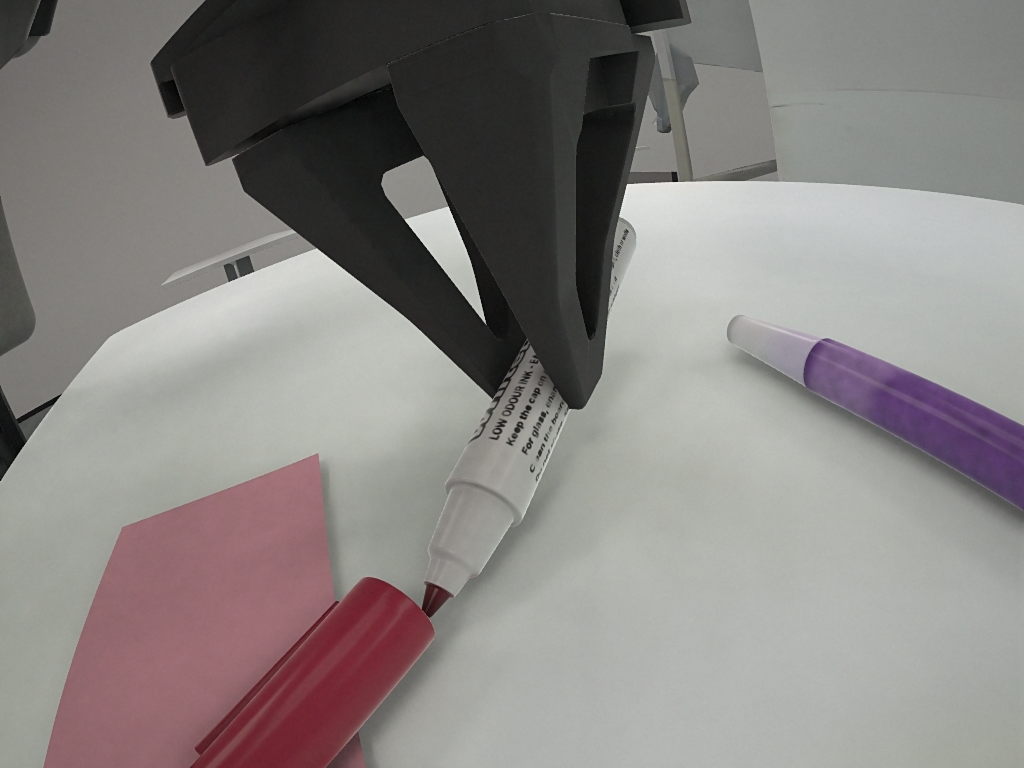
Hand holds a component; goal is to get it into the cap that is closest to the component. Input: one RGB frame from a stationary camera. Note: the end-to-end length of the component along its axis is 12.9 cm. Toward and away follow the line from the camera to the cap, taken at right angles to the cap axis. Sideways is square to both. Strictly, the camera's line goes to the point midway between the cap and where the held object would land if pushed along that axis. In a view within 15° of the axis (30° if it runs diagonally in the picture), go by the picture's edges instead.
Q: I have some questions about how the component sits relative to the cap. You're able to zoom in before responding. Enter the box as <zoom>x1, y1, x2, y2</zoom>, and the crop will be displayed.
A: <zoom>260, 470, 500, 710</zoom>
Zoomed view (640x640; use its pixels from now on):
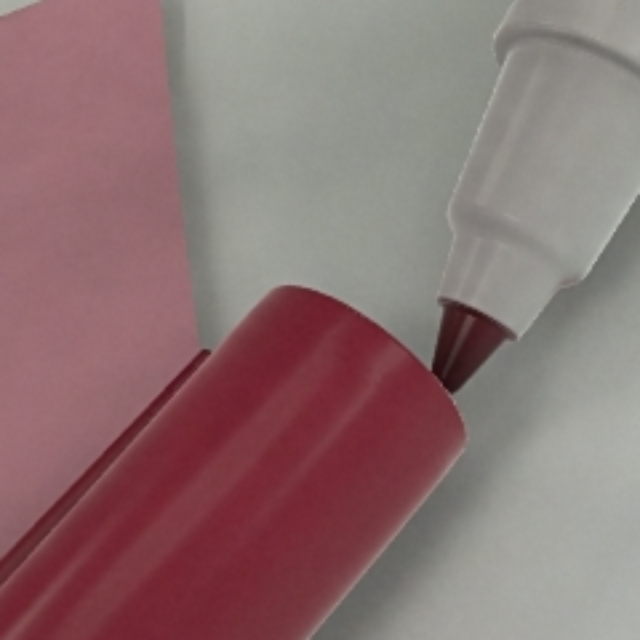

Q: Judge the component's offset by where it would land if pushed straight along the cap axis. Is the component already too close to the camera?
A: No

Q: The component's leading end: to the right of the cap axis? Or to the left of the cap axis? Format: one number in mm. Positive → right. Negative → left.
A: 4.6

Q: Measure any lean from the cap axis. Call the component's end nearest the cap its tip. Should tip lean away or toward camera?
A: toward

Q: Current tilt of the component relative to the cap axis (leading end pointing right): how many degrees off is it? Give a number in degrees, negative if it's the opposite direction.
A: 11

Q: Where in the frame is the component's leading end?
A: (436, 399)

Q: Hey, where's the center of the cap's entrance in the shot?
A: (364, 372)

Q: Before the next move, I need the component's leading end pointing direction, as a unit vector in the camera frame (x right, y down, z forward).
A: [-0.38, 0.70, -0.60]

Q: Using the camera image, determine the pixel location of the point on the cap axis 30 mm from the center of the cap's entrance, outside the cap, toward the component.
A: (604, 83)

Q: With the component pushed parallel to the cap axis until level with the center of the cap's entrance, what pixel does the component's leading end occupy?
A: (410, 431)
